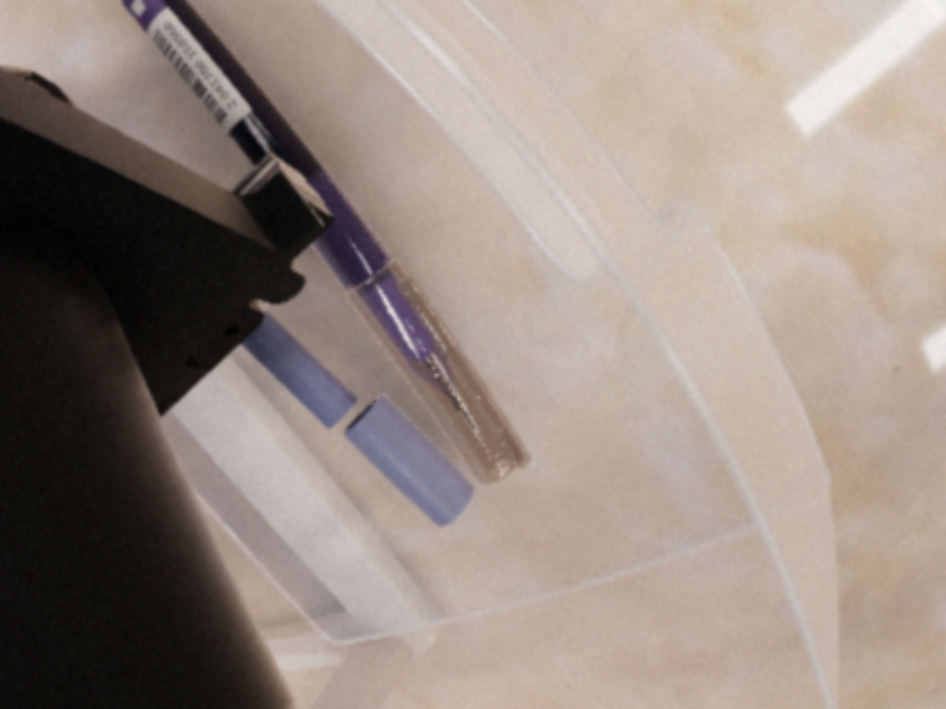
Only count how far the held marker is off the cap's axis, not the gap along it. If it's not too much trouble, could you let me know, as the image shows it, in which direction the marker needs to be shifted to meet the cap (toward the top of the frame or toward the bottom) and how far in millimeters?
Toward the top of the frame, 2.4 mm
